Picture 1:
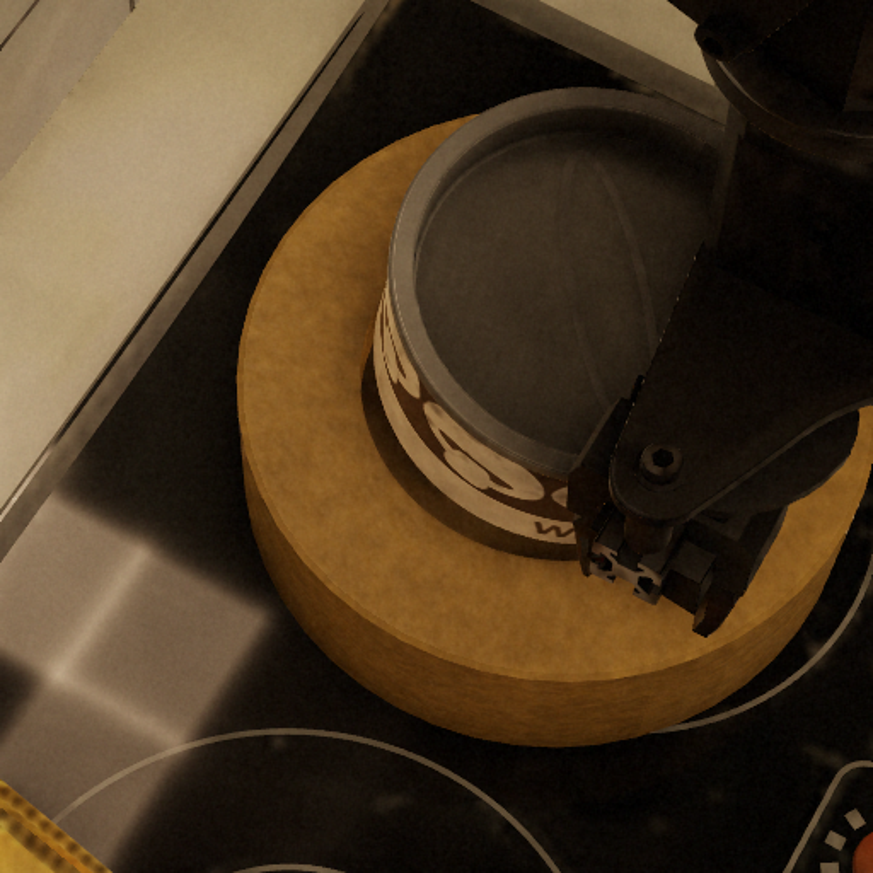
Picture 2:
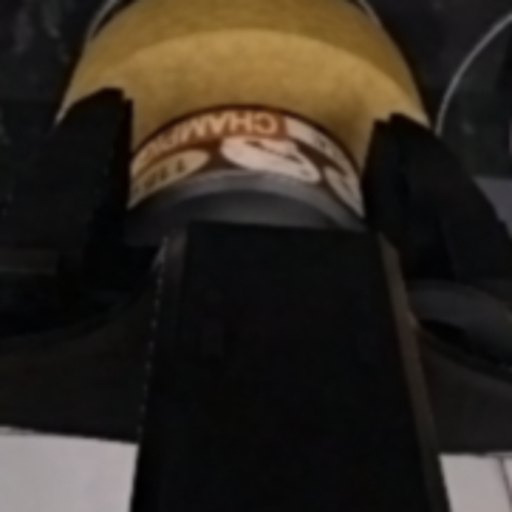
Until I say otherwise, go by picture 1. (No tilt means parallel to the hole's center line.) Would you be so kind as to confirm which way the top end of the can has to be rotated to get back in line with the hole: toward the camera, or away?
Away

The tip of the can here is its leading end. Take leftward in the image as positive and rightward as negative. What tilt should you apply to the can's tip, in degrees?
-7°

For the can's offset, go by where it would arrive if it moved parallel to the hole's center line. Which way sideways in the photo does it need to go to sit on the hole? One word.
left

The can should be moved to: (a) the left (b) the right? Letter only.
a

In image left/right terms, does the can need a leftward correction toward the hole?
Yes
